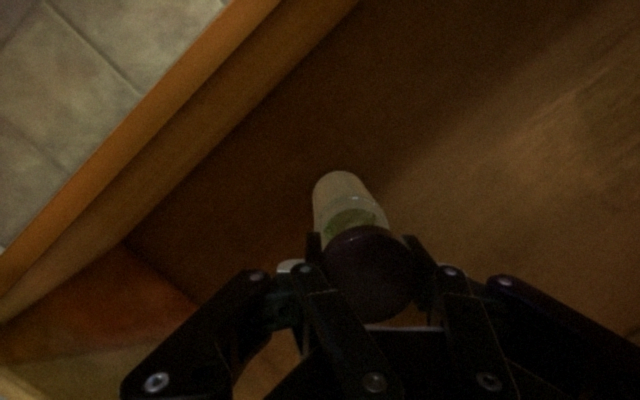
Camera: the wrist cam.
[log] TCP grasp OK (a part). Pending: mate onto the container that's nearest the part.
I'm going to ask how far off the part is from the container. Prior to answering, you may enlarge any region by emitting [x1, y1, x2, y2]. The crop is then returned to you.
[290, 170, 450, 330]
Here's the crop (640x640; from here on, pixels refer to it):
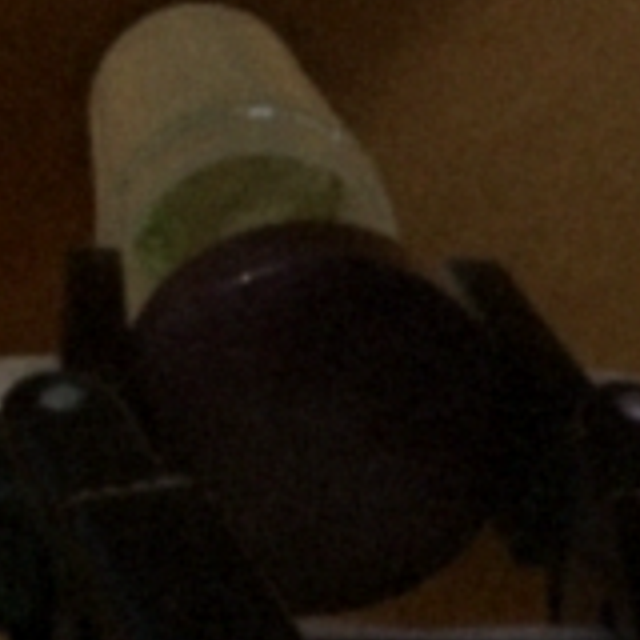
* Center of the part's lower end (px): (300, 395)
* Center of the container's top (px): (258, 278)
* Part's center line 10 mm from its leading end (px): (315, 438)
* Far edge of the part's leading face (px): (353, 549)
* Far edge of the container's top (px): (301, 403)
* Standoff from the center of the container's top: 20.1 mm
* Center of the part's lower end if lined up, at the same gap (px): (281, 345)
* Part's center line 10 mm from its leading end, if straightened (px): (315, 438)
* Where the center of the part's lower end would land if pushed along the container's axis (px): (275, 323)
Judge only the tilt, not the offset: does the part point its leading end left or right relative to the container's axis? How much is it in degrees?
0°
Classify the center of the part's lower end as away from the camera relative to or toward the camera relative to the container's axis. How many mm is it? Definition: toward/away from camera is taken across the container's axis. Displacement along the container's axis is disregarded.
Away, 6.9 mm
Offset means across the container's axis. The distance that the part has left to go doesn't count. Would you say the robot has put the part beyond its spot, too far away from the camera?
Yes
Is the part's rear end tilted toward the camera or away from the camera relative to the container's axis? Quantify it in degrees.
0°
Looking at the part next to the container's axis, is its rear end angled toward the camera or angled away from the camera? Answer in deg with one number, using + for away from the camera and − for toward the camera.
0
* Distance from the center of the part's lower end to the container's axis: 6.9 mm
